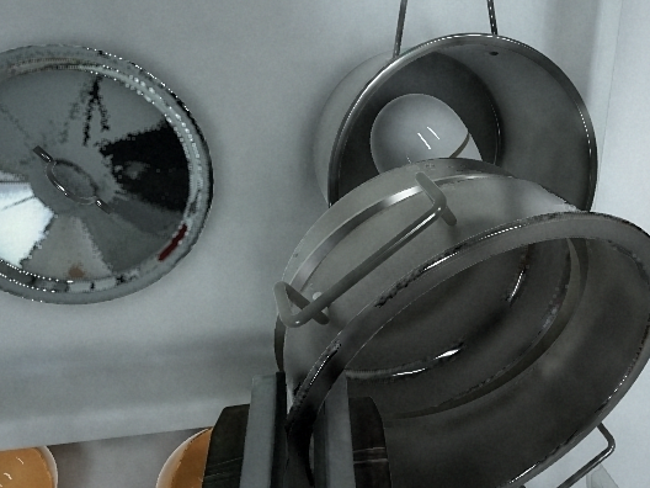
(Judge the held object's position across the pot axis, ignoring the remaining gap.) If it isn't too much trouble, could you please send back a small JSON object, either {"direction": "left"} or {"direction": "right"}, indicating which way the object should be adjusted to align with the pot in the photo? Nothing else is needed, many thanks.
{"direction": "right"}
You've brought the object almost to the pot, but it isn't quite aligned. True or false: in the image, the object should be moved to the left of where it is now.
False
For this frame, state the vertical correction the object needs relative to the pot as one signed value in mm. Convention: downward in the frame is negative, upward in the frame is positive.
+23 mm
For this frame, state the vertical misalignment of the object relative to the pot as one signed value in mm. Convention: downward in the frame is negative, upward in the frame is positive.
-23 mm
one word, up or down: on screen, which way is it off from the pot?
down
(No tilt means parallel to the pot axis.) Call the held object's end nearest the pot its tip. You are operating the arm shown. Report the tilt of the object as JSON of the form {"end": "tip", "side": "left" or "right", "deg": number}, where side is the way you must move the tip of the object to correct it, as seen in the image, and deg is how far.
{"end": "tip", "side": "right", "deg": 8}
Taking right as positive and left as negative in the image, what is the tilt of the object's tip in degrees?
-8°
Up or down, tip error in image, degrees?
Up 18°
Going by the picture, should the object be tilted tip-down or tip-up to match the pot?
tip-down
